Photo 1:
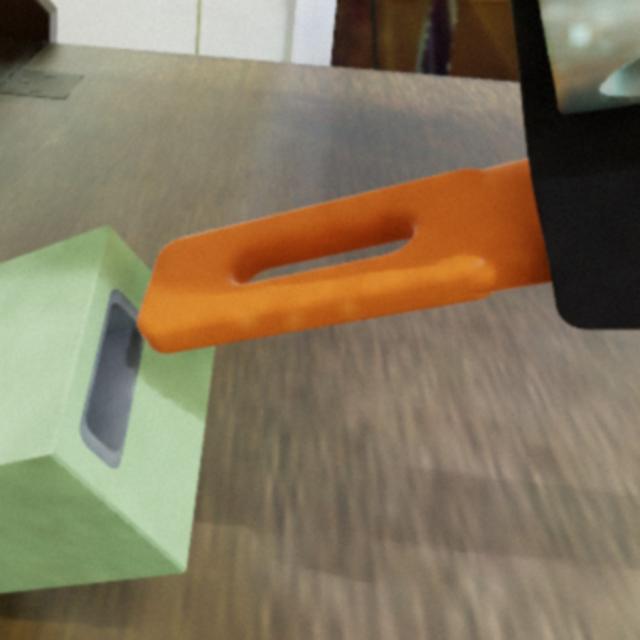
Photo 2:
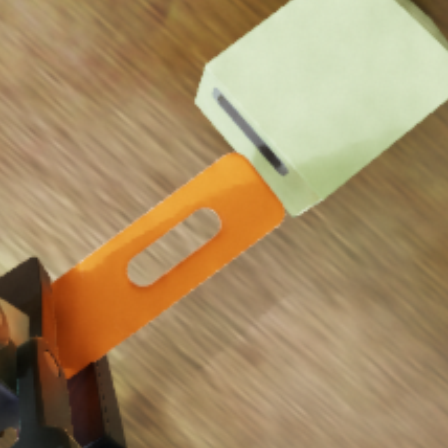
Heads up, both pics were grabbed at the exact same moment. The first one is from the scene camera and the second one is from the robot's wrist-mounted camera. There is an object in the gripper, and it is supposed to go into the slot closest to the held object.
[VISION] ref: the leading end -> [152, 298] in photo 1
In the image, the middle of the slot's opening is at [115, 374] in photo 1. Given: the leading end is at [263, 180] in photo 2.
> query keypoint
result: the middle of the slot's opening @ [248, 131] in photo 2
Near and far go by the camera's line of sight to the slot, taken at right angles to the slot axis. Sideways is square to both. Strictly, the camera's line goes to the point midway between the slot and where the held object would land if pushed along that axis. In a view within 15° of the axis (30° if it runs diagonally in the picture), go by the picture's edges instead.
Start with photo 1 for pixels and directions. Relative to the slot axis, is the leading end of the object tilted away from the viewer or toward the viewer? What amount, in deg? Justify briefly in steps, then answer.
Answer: Leading end at [152, 298]
30 mm back along its center line: [344, 256]
If it were straight, that would be at [338, 242]
The difference has a component of 2.6 px away from the viewer
At about 2.67 px/mm, that's 2.6 / 2.67 = 1.0 mm
Its rear end leans asin(1.0 / 30) = 2° that way, so its leading end points toward the viewer
Final answer: 2° toward

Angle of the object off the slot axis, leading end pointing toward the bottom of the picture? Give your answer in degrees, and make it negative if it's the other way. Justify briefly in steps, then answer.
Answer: Leading end at [152, 298]
30 mm back along its center line: [344, 256]
If it were straight, that would be at [338, 242]
The difference has a component of 15.4 px toward the bottom of the picture
At about 7.61 px/mm, that's 15.4 / 7.61 = 2.0 mm
Its rear end leans asin(2.0 / 30) = 4° that way, so its leading end points toward the top of the picture
Final answer: -4

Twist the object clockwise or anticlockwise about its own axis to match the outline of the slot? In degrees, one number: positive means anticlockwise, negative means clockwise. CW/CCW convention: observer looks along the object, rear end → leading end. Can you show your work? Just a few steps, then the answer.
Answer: Across its leading end, its midline runs from [143, 284] to [162, 311]
Matched to the slot, that would run from [143, 286] to [162, 310]
So it's rolled about 6° clockwise
Final answer: 6

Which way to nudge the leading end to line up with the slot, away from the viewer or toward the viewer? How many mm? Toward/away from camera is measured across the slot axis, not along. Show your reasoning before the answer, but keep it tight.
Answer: Photo 1: leading end at [152, 298], slot at [115, 374]
Photo 2: leading end at [263, 180], slot at [248, 131]
Let g be the gap along the axis, d the offset away from photo 1's camera, and s the offset downward in photo 1
s ≈ -9.1 mm
In photo 1 it looks 8.3 mm out along the axis: 0.83 g + 0.56 d + 0.02 s = 8.3
In photo 2 it looks 11.1 mm across the axis (down is positive): 0.76 d - 0.65 s = 11.1
Solving: g = 5.6 mm, d = 6.8 mm
Final answer: 6.8 mm toward
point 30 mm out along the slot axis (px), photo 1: [301, 326]
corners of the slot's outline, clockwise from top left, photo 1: [113, 297], [143, 328], [117, 457], [83, 426]
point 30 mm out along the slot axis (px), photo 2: [154, 204]
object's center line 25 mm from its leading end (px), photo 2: [181, 242]
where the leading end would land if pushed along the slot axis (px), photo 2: [281, 166]
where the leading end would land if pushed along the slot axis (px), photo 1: [122, 307]

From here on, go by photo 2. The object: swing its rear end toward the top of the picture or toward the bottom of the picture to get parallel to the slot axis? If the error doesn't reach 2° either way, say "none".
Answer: none

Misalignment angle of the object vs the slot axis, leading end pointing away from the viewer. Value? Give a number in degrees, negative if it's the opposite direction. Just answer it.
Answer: -4

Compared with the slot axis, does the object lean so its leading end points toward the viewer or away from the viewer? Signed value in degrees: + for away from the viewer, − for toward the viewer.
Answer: -4
